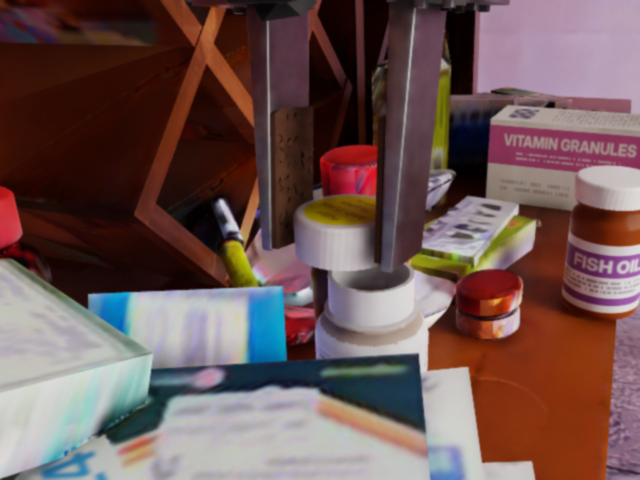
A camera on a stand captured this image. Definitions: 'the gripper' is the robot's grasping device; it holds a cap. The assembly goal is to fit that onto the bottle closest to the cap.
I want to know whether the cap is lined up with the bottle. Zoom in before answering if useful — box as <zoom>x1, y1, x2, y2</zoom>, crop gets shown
<zoom>270, 130, 470, 330</zoom>
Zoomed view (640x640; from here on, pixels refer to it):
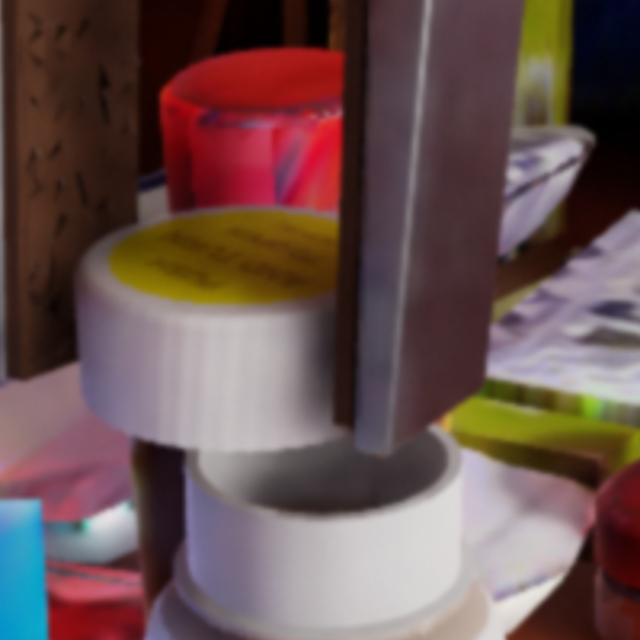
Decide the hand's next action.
Shift the cap 8.3 mm right and 3.2 mm towards the camera. Then guide it straight on.
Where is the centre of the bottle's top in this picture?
[323, 456]
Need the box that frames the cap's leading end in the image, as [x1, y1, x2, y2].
[80, 319, 415, 451]
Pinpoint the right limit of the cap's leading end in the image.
[415, 377]
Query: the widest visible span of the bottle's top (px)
276 px
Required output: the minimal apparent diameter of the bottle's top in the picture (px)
120 px
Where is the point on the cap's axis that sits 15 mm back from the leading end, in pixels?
[243, 255]
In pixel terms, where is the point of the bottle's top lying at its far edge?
[320, 398]
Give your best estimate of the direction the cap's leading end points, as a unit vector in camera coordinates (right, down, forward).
[0.04, 0.92, 0.38]
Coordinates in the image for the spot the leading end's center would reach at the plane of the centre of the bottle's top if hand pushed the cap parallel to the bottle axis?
[249, 445]
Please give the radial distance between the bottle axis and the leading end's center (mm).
8.9 mm
